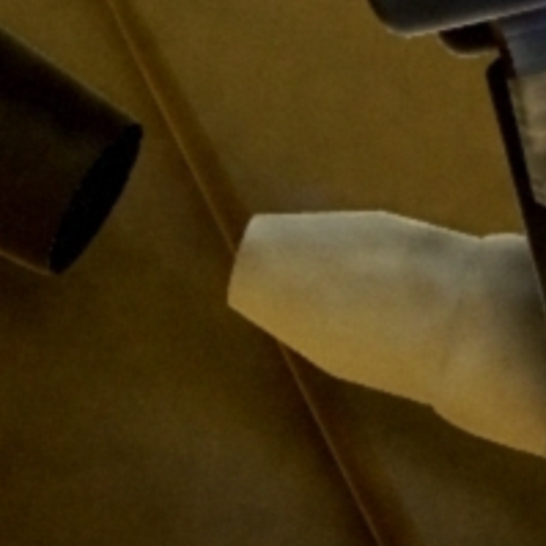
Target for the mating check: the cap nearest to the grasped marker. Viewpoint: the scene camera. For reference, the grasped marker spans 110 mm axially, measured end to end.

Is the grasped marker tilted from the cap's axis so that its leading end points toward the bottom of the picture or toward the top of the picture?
down
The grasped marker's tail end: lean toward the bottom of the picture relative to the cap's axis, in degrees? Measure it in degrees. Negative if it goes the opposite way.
-14
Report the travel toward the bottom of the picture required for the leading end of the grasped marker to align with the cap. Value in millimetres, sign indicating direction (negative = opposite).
1.7
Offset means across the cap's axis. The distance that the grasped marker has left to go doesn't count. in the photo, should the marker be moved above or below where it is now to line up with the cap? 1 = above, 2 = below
2
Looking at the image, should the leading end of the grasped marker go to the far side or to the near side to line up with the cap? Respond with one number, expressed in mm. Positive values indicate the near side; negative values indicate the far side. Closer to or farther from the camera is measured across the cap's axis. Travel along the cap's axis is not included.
5.6
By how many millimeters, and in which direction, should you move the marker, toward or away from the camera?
5.6 mm toward the camera
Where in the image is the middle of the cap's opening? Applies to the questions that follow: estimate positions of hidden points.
(93, 198)
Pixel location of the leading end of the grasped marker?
(242, 260)
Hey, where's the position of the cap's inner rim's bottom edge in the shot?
(49, 273)
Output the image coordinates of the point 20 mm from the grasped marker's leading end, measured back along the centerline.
(474, 327)
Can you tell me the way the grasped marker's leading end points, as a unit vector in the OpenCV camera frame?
[-0.92, -0.28, 0.28]
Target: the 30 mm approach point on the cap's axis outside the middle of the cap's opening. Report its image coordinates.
(406, 379)
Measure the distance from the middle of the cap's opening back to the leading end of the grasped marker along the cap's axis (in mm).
12.7 mm
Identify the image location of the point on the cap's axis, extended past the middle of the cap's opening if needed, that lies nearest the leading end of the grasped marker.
(222, 273)
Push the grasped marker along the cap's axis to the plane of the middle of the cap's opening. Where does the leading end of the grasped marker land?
(116, 187)
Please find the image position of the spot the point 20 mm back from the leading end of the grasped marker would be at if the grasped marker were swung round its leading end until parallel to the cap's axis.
(451, 380)
